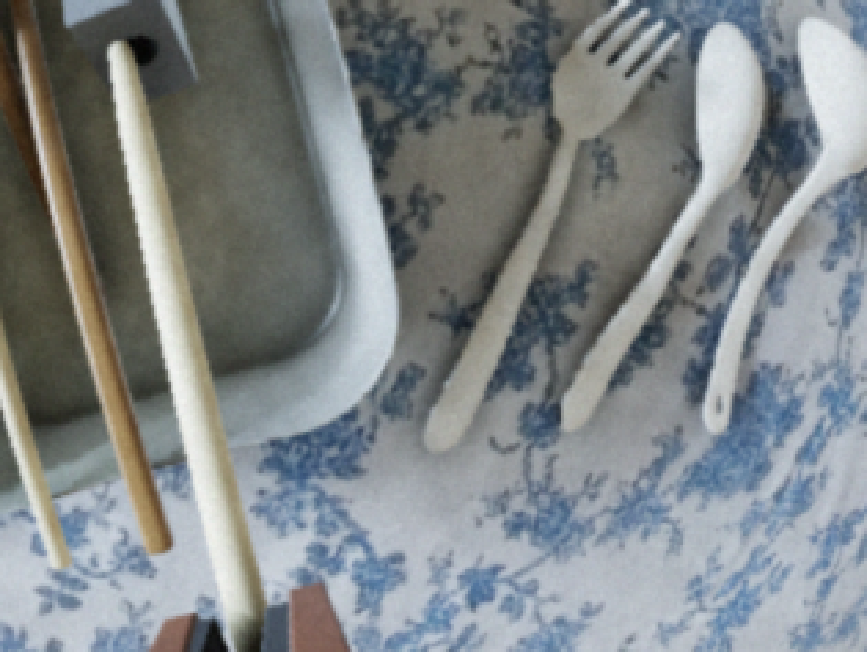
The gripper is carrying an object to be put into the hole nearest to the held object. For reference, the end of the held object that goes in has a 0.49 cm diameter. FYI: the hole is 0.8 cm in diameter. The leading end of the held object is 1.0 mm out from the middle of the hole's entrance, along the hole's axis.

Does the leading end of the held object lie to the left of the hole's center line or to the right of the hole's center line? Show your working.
Leading end at (119, 46), hole at (136, 51)
Gap along the axis ≈ 1.0 mm
Pushed straight in, it lands at (118, 43)
Its miss has a component of 16.3 px to the left
Scale that way ≈ 5.72 px/mm
Offset = 16.3 / 5.72 = 2.8 mm
=> Left
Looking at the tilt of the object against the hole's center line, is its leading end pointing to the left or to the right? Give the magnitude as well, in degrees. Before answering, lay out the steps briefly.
Leading end at (119, 46)
50 mm back along its center line: (167, 278)
If it were straight, that would be at (165, 279)
The difference has a component of 2.1 px to the right
At about 7.29 px/mm, that's 2.1 / 7.29 = 0.3 mm
Its tail end leans asin(0.3 / 50) = 0° that way
=> 0°
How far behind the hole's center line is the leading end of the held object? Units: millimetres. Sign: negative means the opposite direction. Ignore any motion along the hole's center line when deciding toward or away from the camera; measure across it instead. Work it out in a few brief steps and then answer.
Leading end at (119, 46), hole at (136, 51)
Gap along the axis ≈ 1.0 mm
Pushed straight in, it lands at (118, 43)
Its miss has a component of 12.4 px toward the viewer
Scale that way ≈ 3.86 px/mm
Offset = 12.4 / 3.86 = 3.2 mm
=> -3.2
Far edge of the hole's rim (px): (139, 66)
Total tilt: 0°
